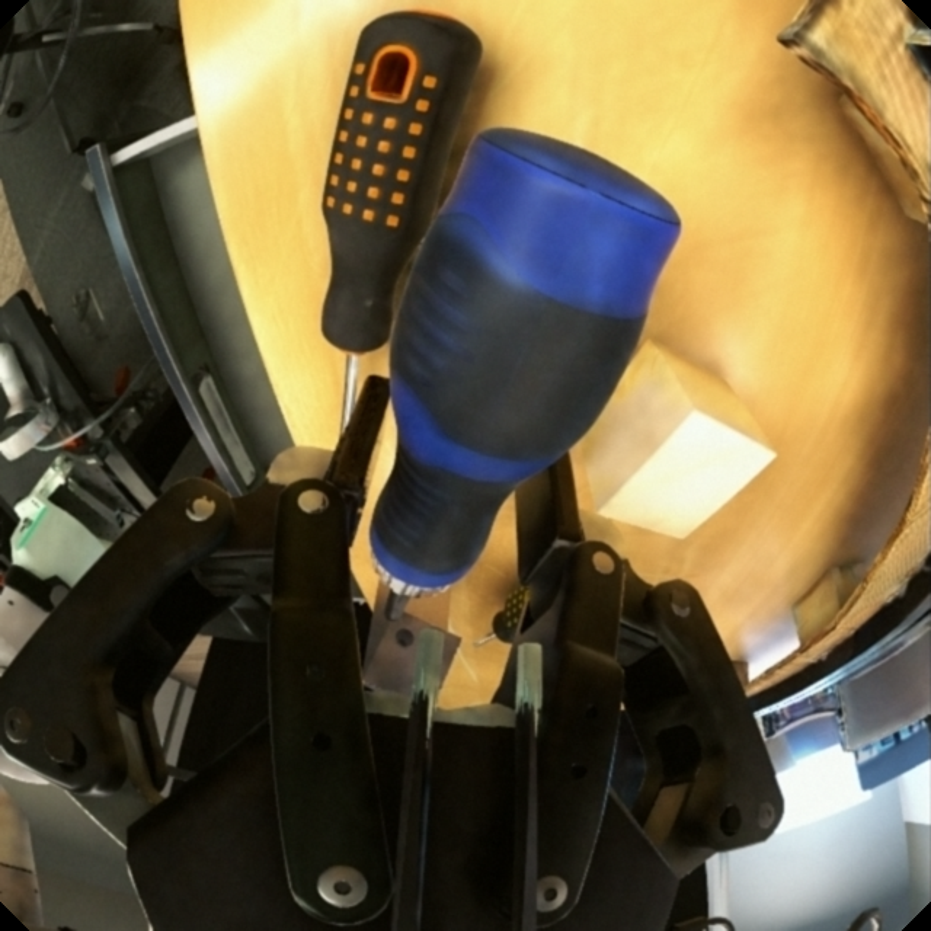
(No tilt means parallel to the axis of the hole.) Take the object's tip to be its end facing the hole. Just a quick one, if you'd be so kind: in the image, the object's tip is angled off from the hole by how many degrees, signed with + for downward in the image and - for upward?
+7°

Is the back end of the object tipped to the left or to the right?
right

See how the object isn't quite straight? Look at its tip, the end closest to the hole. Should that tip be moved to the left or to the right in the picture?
Right

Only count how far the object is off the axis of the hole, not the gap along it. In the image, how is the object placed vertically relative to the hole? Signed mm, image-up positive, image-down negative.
+8.0 mm

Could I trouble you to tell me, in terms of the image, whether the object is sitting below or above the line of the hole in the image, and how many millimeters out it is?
Above, 8.0 mm

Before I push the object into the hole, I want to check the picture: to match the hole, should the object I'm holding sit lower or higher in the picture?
lower

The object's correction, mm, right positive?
8.0 mm

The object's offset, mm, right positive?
-8.0 mm
